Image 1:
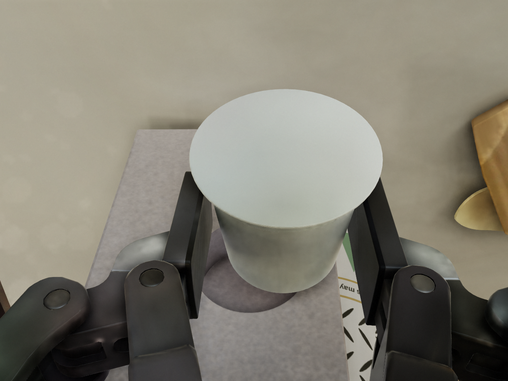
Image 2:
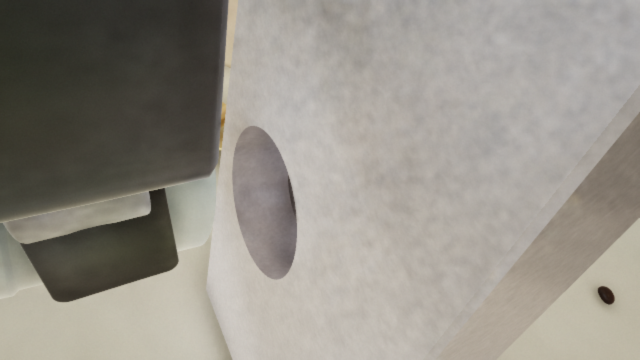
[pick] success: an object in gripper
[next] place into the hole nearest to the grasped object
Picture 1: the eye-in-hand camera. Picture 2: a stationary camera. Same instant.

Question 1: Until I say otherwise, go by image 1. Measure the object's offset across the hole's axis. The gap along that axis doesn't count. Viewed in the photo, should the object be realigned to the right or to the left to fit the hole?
Left
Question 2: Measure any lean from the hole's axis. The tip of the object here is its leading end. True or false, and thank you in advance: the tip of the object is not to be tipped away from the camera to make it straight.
True
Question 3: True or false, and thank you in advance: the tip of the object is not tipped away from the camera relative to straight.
False
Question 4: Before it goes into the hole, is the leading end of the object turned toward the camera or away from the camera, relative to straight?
away
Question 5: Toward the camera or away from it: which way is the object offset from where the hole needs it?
Toward
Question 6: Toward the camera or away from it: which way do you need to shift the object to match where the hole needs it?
Away
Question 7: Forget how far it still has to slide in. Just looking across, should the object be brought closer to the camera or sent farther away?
farther away
